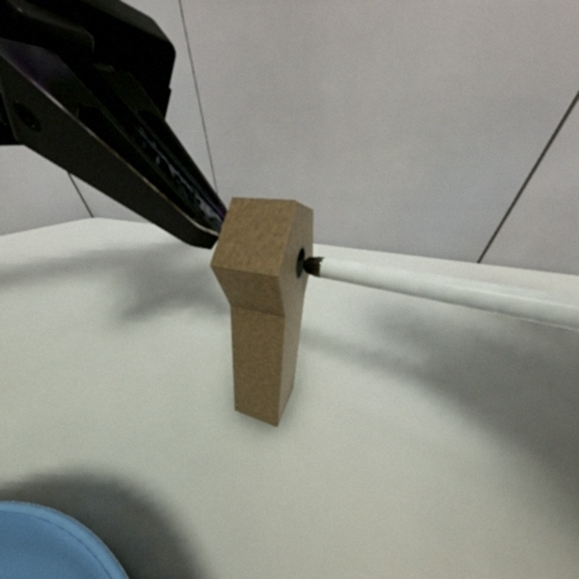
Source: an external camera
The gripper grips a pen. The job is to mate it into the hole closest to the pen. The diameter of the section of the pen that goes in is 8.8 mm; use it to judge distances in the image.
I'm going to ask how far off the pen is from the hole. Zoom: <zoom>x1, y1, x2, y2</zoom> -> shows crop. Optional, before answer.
<zoom>270, 190, 380, 300</zoom>
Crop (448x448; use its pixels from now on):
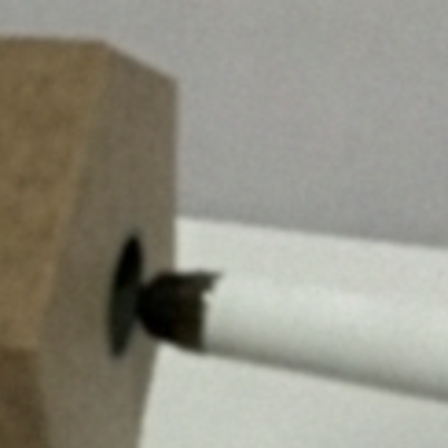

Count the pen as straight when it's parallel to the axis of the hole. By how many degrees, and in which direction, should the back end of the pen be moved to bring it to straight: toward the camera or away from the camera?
10°, away from the camera

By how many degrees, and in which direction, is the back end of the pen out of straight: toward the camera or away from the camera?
10°, toward the camera

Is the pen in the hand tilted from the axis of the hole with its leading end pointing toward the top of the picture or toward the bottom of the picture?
up
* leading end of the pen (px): [139, 301]
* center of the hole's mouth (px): [126, 297]
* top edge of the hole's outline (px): [135, 234]
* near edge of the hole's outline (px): [110, 294]
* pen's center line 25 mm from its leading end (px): [380, 345]
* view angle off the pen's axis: 67°
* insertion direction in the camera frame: [-0.94, -0.17, 0.28]
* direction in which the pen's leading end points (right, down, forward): [-0.87, -0.22, 0.43]

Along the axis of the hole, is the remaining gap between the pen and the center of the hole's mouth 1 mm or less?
yes
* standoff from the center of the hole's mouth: 0 mm
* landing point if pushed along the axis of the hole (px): [135, 301]
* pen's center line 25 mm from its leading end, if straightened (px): [383, 336]
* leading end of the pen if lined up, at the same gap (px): [130, 297]
